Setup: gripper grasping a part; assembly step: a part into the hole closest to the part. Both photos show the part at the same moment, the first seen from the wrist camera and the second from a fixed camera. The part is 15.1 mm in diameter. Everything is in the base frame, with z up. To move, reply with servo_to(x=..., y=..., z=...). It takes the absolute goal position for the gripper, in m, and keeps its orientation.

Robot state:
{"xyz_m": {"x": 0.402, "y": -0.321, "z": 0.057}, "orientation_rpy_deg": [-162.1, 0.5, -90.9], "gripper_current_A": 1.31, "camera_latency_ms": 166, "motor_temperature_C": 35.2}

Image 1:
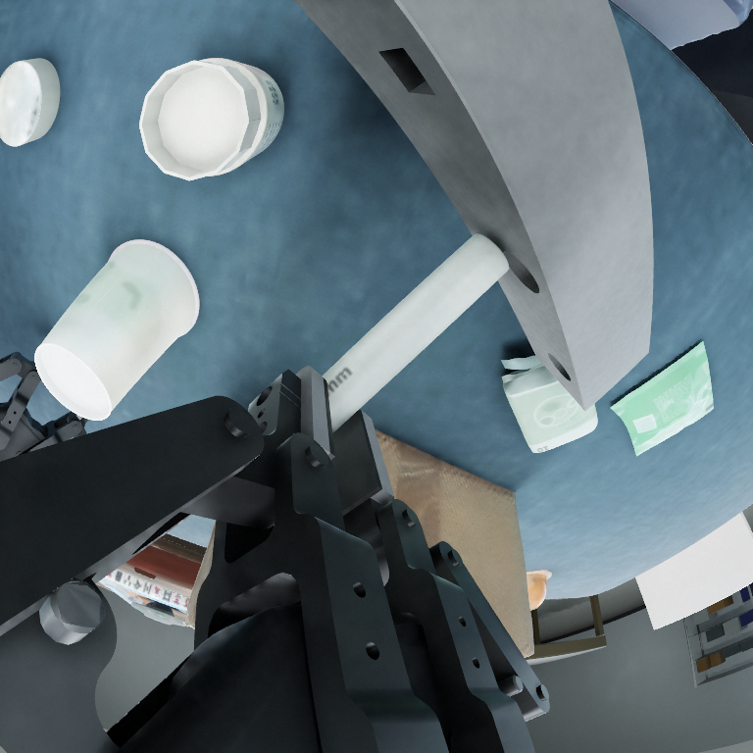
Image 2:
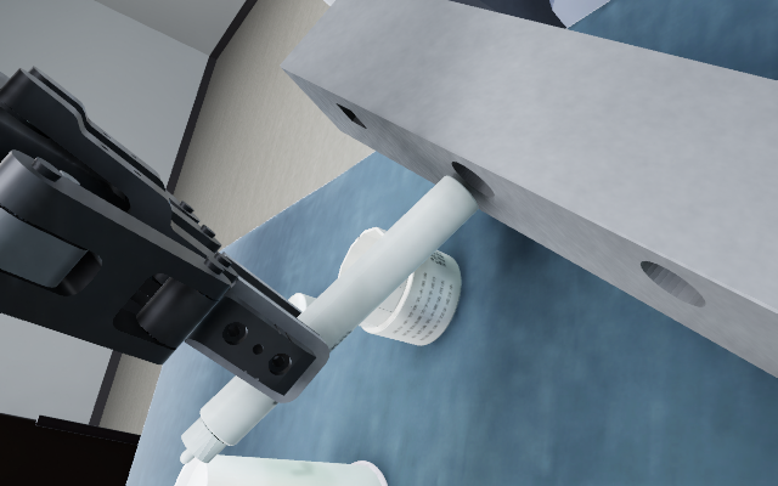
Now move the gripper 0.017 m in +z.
servo_to(x=0.402, y=-0.321, z=0.074)

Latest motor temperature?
35.2 C
